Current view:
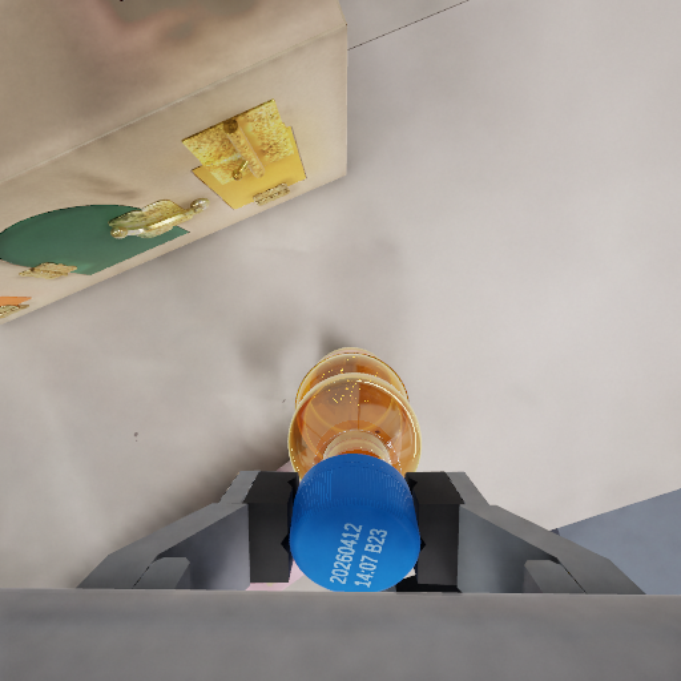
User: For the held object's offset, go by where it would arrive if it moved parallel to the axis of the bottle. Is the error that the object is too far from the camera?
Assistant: No

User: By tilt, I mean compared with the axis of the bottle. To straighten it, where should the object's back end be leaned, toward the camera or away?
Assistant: It should be leaned toward the camera.

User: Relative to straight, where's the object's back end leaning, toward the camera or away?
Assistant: It's leaning away from the camera.

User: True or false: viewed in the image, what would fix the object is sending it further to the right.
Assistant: True
